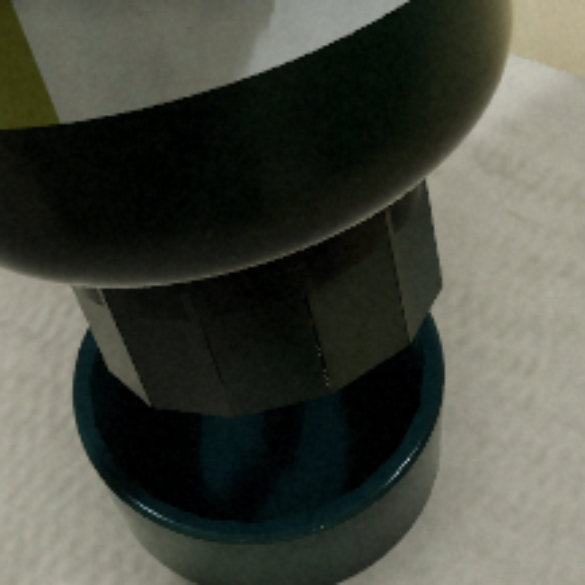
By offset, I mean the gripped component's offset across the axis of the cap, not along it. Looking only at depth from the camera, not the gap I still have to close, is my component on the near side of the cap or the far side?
It's on the far side.
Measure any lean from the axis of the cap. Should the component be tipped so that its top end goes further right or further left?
right
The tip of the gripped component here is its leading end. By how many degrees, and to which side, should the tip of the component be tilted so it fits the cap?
4° to the left
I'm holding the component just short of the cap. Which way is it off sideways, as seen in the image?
Right.
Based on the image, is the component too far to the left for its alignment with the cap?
No
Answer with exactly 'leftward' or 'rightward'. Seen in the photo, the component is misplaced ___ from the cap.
rightward
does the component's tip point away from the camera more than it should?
no
